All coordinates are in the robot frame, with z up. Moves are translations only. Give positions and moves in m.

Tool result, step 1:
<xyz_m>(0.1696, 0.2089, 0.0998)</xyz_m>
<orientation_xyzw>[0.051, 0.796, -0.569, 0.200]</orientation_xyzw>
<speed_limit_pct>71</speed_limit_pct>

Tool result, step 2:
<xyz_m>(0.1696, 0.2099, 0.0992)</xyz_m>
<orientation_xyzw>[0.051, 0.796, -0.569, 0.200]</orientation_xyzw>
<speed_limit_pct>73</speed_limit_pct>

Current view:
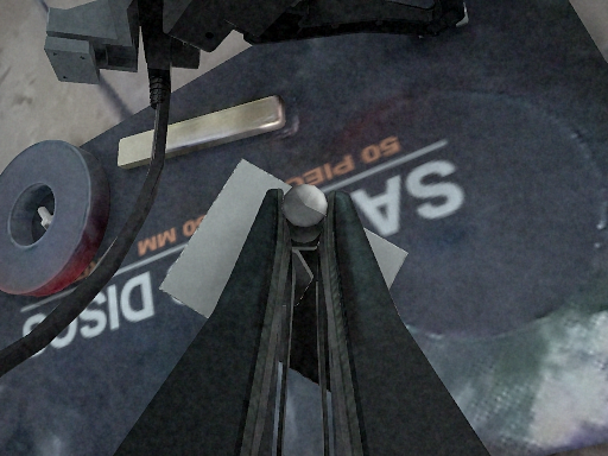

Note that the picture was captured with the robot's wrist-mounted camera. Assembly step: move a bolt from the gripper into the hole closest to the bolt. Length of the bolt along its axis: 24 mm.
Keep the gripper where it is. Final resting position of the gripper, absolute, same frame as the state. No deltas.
(0.1696, 0.2099, 0.0992)
